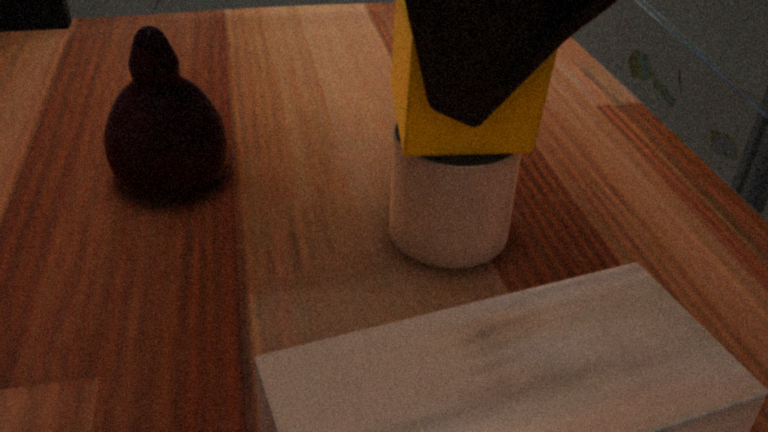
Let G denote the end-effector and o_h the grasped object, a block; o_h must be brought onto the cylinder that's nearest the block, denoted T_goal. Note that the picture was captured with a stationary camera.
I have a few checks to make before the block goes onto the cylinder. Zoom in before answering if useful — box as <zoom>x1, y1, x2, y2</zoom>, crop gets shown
<zoom>370, 40, 600, 270</zoom>
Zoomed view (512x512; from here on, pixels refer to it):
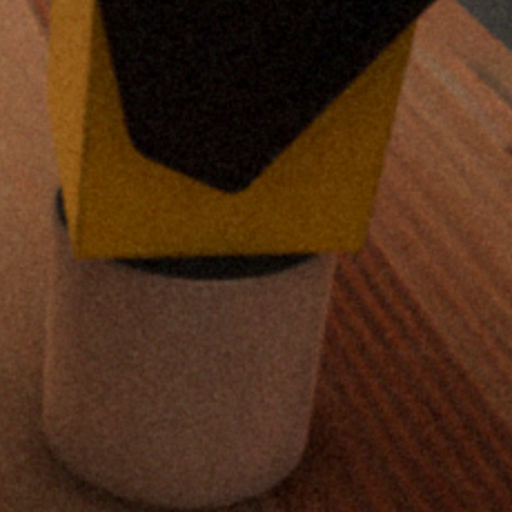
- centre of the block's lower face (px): (196, 173)
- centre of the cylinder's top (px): (196, 205)
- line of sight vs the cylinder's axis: 61.0°
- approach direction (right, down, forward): [-0.03, 0.81, 0.59]
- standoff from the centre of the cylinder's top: 3 mm
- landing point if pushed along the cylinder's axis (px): (194, 194)
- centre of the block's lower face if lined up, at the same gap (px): (198, 183)
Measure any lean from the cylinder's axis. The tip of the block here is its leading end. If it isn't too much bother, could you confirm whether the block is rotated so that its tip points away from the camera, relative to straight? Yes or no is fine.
Yes
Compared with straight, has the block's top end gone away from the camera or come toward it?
Toward
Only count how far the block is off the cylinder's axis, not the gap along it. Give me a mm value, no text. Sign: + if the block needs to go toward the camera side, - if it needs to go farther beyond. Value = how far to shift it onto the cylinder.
2
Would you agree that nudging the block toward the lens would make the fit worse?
No
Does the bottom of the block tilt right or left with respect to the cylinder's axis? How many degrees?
left, 2.0°
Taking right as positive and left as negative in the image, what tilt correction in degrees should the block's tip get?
2.0°
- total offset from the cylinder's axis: 2 mm
